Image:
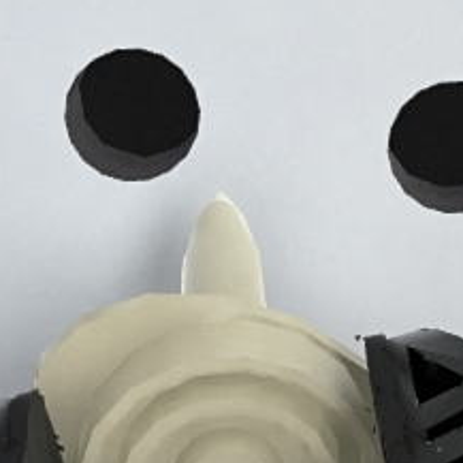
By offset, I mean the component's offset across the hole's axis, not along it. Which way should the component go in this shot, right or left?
It should go left.
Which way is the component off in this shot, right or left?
It's off to the right.
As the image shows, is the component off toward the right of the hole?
Yes
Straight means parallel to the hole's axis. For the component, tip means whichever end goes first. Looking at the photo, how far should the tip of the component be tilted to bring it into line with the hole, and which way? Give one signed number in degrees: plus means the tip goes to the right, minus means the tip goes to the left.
3°
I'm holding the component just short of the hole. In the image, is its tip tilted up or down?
Up
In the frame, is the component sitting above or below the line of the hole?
Below
